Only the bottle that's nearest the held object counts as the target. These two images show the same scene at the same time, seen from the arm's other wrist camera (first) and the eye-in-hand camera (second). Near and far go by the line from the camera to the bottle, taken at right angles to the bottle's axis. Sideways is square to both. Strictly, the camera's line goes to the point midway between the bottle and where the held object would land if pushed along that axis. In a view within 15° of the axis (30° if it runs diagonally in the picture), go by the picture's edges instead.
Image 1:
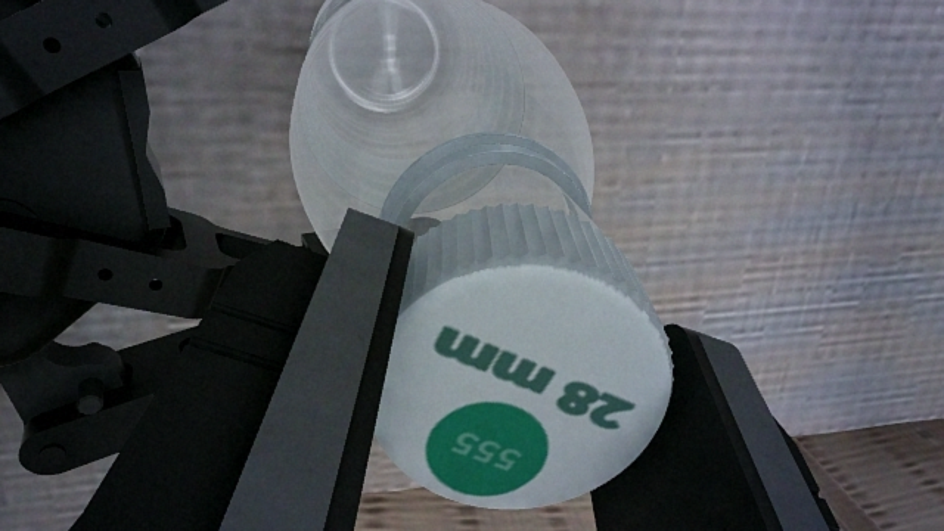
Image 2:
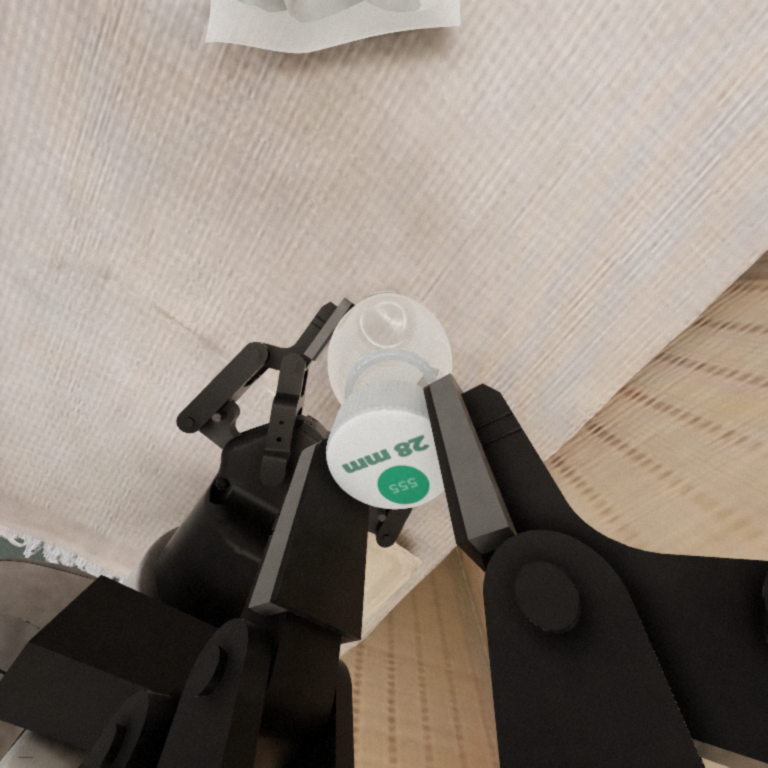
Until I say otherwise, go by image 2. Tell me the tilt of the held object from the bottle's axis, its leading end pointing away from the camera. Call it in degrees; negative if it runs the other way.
-8
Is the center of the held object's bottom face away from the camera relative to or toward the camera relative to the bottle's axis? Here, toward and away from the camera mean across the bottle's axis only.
away
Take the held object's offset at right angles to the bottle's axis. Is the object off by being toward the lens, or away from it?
Away from the lens, 2 mm.
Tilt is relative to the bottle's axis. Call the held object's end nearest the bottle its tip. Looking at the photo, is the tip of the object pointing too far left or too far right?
It's pointing too far right.
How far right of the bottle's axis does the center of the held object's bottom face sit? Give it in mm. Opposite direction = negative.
0
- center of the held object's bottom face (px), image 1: x=509, y=328
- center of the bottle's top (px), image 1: x=515, y=297
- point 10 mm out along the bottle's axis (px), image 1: x=539, y=340
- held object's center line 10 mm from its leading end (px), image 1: x=518, y=381
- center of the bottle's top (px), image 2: x=393, y=415
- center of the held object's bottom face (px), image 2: x=392, y=430
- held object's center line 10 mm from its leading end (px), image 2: x=390, y=455
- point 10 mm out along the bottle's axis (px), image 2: x=394, y=431
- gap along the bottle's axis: 5 mm
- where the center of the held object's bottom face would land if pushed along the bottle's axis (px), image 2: x=392, y=422
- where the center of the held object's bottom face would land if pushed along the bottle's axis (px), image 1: x=498, y=306
